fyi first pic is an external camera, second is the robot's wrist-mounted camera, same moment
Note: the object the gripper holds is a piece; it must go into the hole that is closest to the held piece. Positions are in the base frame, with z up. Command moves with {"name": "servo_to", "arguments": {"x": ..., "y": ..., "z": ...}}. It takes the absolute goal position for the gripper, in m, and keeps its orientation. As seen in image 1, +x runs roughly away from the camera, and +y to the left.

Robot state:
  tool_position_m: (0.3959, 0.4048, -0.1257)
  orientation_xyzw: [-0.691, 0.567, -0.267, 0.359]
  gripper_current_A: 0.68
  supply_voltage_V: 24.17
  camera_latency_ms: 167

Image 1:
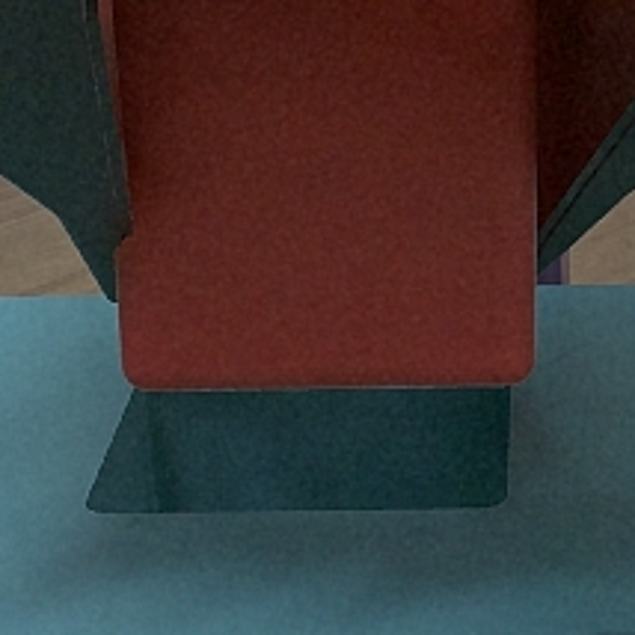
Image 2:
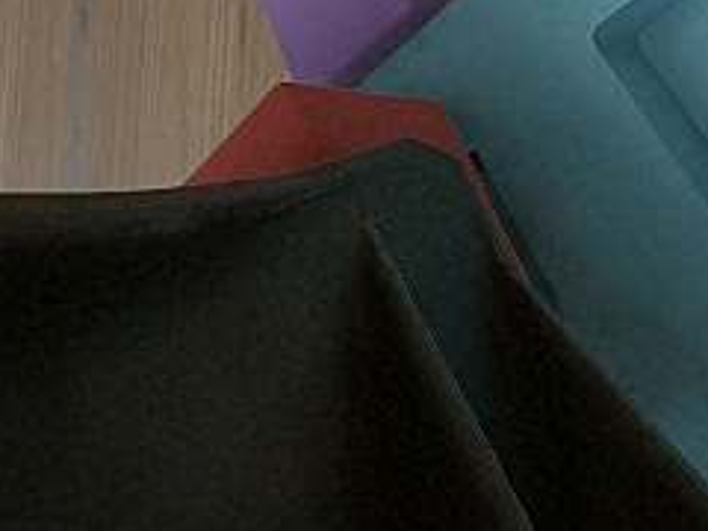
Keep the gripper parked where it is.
{"name": "servo_to", "arguments": {"x": 0.3959, "y": 0.4048, "z": -0.1257}}
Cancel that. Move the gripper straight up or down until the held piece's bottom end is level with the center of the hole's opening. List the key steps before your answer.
Now at (0.3959, 0.4048, -0.1257)
Move by (0.0000, 0.0000, -0.0064)
x: 0.3959 + 0.0000 = 0.3959
y: 0.4048 + 0.0000 = 0.4048
z: -0.1257 - 0.0064 = -0.1321
Answer: {"name": "servo_to", "arguments": {"x": 0.3959, "y": 0.4048, "z": -0.1321}}
